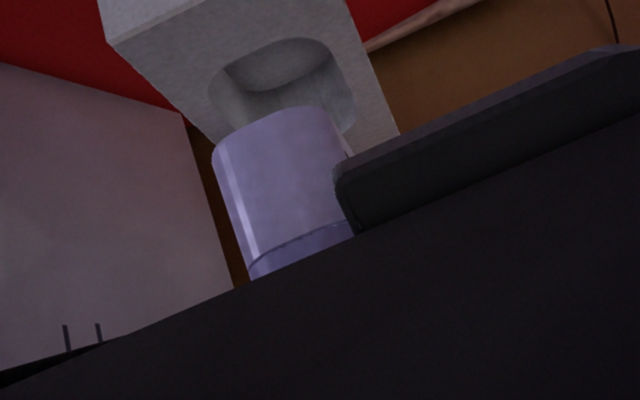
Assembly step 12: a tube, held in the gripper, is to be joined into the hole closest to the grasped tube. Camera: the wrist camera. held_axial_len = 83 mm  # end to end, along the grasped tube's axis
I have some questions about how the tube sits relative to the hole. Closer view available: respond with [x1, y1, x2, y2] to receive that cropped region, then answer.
[120, 10, 420, 310]
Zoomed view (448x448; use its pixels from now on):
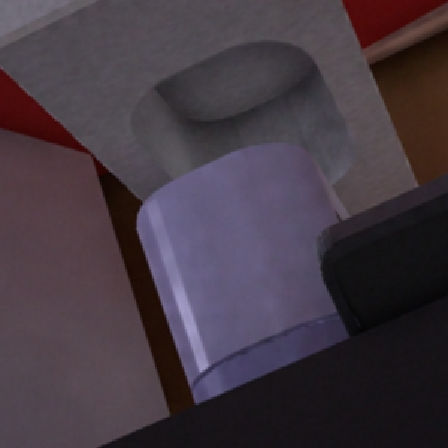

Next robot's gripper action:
Swing the tube's tail end 4° toward the viewer, pivoting on its leading end. Shift the tube 3.4 mm to the right. Then slide it straight in.
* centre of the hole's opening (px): (253, 142)
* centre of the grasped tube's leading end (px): (251, 220)
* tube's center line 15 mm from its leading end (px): (294, 332)
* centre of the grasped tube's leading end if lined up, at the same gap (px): (278, 212)
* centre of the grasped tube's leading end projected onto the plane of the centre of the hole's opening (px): (227, 149)
